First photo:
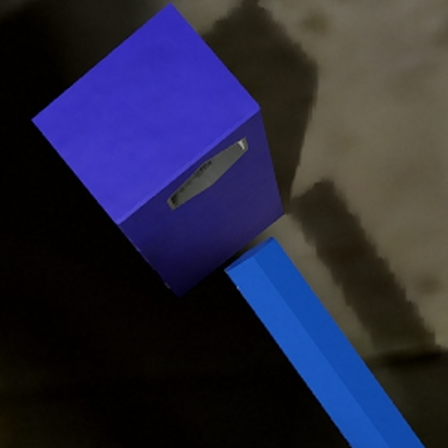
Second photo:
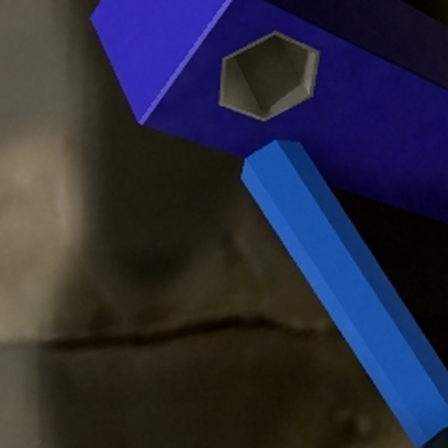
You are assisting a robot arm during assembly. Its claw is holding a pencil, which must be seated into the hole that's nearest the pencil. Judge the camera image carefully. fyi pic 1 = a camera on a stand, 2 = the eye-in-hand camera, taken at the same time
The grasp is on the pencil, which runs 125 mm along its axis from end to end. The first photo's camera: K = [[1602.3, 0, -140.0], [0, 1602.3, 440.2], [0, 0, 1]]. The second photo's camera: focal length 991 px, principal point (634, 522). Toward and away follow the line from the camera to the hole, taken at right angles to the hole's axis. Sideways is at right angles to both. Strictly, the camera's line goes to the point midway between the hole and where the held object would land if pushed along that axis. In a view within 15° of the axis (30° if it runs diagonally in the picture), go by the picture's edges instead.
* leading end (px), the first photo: (249, 254)
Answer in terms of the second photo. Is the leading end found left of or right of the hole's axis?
left
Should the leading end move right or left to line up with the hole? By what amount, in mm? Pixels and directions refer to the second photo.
right, 4.9 mm
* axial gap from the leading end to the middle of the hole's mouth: 13.9 mm
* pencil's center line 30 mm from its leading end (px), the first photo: (368, 421)
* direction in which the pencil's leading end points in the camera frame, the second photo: [-0.54, -0.84, -0.04]
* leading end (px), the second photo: (270, 159)
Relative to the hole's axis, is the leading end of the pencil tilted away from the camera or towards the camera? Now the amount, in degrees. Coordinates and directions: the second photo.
towards, 15°
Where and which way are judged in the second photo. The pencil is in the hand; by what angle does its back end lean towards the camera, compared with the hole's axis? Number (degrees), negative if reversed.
-15
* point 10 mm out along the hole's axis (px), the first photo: (250, 225)
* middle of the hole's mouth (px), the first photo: (207, 174)
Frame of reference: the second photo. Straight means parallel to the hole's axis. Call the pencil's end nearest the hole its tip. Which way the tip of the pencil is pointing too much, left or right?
It points too much to the left.
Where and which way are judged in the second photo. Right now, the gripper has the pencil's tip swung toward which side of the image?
Left
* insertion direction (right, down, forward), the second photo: [-0.46, -0.86, 0.23]
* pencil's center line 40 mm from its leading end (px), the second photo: (430, 407)
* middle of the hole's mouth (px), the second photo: (269, 78)
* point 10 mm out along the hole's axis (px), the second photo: (296, 132)
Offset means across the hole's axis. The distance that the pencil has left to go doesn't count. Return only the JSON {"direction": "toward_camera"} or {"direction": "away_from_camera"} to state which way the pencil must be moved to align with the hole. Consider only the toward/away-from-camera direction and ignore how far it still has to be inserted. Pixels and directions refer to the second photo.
{"direction": "away_from_camera"}
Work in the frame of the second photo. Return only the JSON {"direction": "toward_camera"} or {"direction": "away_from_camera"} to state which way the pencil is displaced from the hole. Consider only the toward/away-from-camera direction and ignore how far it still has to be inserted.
{"direction": "toward_camera"}
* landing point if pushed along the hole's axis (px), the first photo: (188, 181)
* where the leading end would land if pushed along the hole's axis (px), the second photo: (232, 83)
